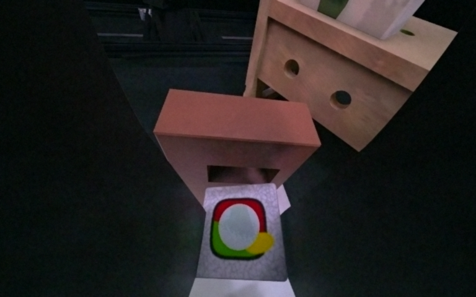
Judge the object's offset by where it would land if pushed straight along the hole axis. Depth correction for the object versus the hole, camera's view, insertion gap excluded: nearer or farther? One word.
nearer
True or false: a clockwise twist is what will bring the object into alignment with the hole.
True
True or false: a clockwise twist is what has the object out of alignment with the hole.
False
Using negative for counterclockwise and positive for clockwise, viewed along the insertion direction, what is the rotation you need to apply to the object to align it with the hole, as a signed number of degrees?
+19°
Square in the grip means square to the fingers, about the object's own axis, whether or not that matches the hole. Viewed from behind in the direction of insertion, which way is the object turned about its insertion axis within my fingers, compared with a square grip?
Anticlockwise
